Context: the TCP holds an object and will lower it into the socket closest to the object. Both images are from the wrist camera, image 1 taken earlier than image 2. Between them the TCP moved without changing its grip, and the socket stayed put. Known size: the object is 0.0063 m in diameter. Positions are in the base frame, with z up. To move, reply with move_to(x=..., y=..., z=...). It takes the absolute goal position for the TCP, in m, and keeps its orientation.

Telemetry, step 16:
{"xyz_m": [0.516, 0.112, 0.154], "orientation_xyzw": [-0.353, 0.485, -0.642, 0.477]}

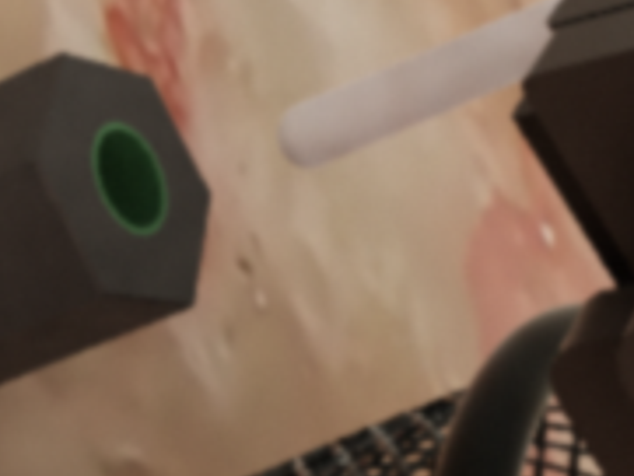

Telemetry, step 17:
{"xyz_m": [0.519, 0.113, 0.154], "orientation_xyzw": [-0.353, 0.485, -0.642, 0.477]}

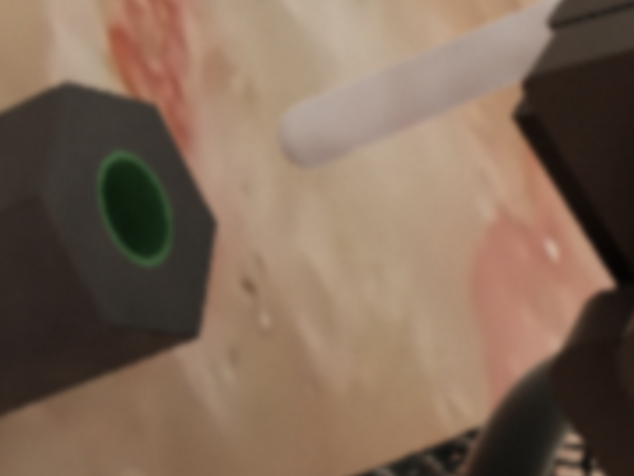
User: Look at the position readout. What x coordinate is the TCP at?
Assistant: 0.519 m
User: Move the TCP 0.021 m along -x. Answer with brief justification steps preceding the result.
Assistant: Now at [0.519, 0.113, 0.154]
Move by [-0.021, 0.000, 0.000]
x: 0.519 - 0.021 = 0.498
y: 0.113 + 0.000 = 0.113
z: 0.154 + 0.000 = 0.154
Answer: move_to(x=0.498, y=0.113, z=0.154)
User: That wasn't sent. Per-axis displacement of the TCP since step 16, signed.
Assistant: [0.003, 0.001, 0.000]
